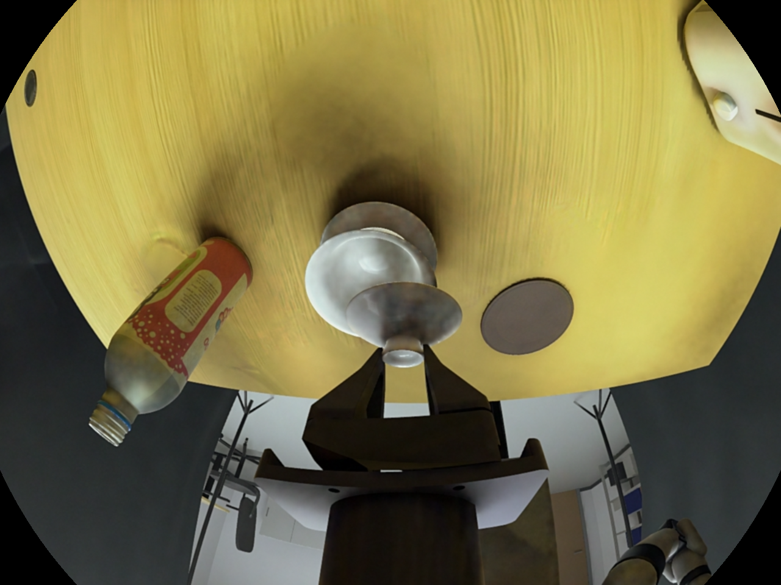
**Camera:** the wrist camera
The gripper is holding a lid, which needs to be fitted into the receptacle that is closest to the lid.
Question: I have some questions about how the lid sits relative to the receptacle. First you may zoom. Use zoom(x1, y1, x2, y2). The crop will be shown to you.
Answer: zoom(200, 150, 550, 500)
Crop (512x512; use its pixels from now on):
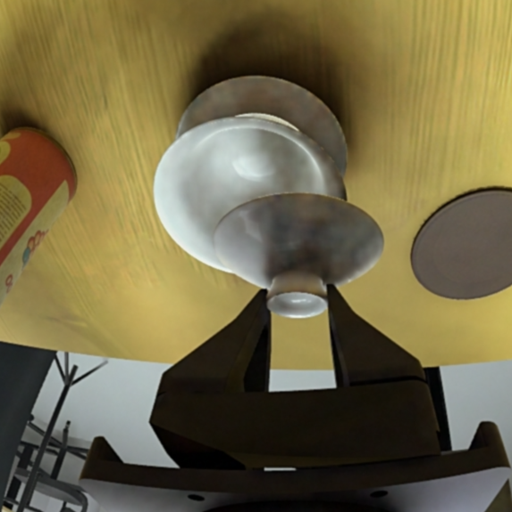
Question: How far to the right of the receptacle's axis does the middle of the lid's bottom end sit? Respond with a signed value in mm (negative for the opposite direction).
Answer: 24.3
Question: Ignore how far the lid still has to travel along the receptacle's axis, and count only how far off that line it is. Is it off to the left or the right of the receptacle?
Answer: right
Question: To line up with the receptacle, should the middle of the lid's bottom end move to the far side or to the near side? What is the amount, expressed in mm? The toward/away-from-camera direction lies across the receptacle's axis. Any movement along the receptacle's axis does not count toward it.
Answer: Near side, 8.9 mm
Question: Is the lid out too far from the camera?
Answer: Yes
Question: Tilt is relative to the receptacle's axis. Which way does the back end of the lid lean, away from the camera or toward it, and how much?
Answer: Away from the camera, 14.4 degrees.
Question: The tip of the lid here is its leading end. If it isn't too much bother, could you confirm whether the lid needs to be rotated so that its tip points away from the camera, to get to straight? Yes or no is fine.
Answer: Yes
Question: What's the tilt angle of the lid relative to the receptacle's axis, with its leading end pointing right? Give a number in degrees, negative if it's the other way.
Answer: -3.9
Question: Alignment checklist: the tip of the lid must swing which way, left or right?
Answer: right
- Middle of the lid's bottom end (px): [298, 246]
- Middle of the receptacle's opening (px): [248, 206]
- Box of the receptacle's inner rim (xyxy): [160, 124, 340, 271]
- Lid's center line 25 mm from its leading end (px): [297, 297]
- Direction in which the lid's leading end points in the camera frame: [0.04, -0.78, 0.62]
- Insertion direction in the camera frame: [0.08, -0.60, 0.80]
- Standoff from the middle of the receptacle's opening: 11.4 mm
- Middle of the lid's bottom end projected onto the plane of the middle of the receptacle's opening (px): [299, 230]
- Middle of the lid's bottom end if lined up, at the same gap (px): [244, 222]
